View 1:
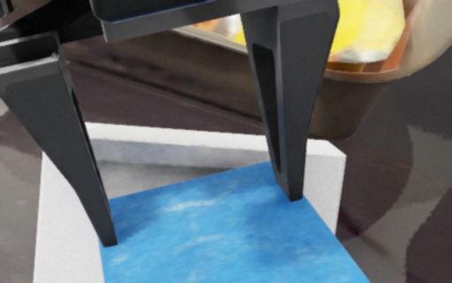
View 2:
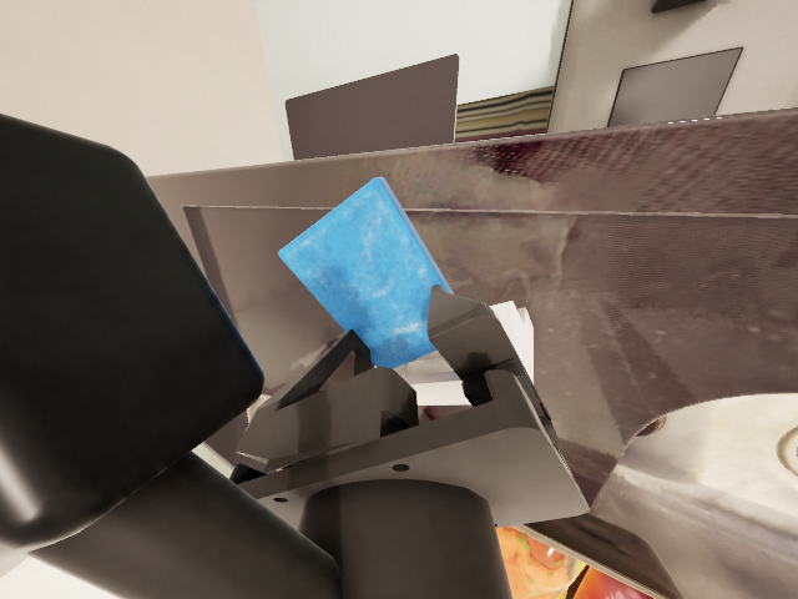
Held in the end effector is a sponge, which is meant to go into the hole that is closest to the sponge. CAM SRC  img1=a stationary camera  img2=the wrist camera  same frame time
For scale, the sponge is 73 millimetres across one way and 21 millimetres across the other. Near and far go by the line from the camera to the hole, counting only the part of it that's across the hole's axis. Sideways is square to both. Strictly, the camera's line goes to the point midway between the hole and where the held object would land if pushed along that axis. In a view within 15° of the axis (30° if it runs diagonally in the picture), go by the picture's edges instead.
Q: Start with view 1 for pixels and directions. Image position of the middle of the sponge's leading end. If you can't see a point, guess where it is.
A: [191, 203]

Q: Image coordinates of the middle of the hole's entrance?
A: [189, 196]

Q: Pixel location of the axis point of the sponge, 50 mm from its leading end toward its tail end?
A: [214, 258]

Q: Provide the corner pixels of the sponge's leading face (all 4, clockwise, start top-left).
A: [92, 201], [277, 157], [285, 205], [104, 249]

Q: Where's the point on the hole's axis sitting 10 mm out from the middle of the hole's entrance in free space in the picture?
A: [192, 203]

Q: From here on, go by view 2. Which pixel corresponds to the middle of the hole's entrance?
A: [433, 358]

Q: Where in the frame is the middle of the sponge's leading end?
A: [424, 347]

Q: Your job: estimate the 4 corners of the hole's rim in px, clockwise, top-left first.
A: [398, 351], [484, 336], [483, 367], [389, 377]

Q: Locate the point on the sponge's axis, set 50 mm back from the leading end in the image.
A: [386, 294]

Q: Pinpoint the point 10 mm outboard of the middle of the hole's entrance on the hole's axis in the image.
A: [427, 350]

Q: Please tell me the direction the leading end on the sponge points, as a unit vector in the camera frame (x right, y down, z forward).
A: [0.54, 0.76, 0.36]

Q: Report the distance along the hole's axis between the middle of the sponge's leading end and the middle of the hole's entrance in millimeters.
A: 15.7 mm

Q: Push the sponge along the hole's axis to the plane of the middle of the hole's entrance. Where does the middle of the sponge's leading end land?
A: [435, 360]

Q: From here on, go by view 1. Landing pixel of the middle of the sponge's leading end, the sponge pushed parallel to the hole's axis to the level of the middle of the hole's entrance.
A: [185, 192]

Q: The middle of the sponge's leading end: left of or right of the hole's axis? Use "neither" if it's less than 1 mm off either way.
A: neither

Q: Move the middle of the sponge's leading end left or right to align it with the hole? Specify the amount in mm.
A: right, 0.6 mm

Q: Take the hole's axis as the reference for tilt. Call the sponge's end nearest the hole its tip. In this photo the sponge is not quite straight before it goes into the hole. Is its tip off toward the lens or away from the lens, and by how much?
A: Toward the lens, 5°

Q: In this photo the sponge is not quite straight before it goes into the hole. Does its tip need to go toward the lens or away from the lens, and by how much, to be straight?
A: Away from the lens, 5°

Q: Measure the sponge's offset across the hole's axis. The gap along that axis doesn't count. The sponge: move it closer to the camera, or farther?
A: Farther

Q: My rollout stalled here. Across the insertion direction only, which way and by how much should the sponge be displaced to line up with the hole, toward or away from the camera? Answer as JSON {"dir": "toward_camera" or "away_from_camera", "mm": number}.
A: {"dir": "away_from_camera", "mm": 2.3}

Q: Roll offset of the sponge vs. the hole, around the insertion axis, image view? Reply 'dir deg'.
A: ccw 18

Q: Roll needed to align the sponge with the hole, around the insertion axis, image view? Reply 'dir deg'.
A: cw 18
